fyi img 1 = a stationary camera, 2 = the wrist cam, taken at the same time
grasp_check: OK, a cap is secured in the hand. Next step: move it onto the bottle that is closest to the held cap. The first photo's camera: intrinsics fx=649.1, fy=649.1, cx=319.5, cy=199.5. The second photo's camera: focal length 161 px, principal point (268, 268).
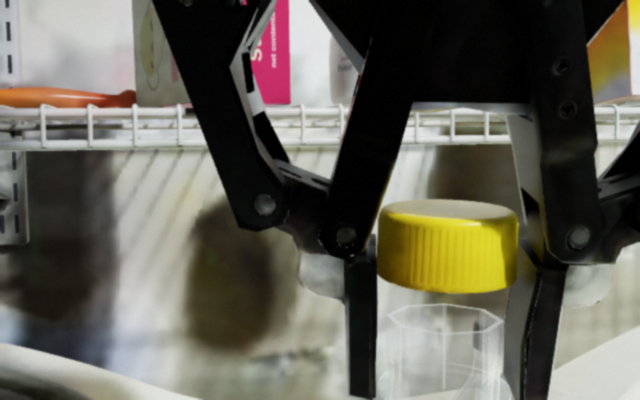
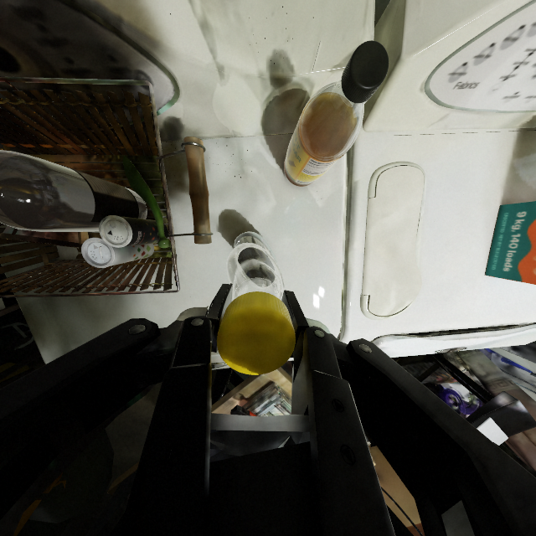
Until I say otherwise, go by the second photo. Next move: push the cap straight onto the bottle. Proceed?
Not yet. Swing the cap's tail end 3.6° to the near side, pivoting on its leading end. Then push it straight on.
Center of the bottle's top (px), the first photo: (444, 317)
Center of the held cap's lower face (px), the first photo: (444, 274)
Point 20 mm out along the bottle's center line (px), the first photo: (445, 239)
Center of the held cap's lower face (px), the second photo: (257, 322)
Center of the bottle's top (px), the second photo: (256, 313)
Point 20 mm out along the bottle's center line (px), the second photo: (256, 333)
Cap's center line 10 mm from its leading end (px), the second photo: (256, 334)
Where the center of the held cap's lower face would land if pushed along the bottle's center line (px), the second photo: (257, 312)
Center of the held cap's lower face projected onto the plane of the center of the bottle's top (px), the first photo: (444, 316)
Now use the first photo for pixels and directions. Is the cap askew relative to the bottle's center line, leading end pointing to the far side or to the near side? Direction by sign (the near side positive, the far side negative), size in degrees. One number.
-3.4
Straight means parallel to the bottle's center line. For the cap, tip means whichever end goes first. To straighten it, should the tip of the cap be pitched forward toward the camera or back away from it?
The tip should be pitched forward toward the camera.
